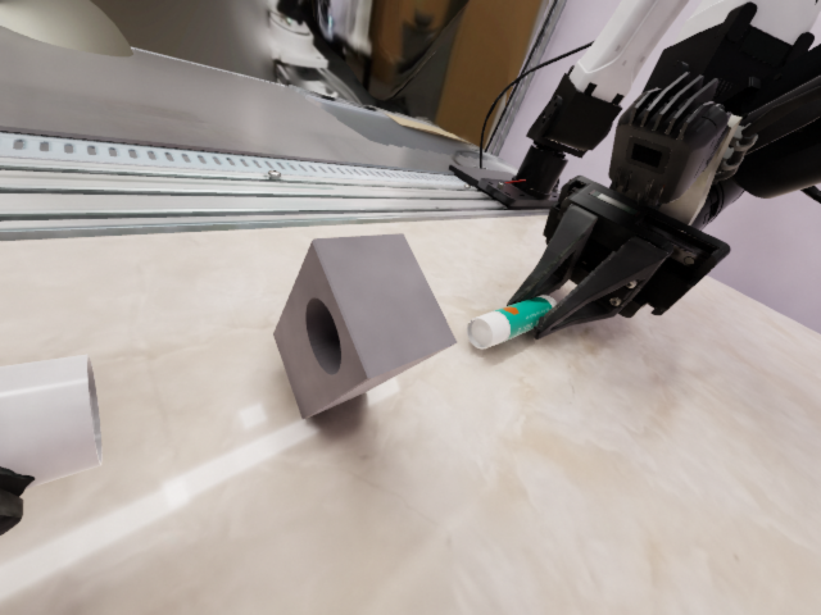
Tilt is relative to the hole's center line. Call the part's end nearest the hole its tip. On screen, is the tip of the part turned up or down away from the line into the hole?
down
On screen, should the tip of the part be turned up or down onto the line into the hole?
up
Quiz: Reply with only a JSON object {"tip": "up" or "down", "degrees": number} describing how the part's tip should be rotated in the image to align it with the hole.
{"tip": "up", "degrees": 5}
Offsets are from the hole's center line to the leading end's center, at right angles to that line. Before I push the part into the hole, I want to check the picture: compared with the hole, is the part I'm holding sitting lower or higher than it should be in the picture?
lower
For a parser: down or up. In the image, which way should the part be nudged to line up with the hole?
up
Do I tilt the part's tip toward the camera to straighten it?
Yes.
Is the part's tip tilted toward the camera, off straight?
No.
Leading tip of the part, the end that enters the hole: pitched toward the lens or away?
Away
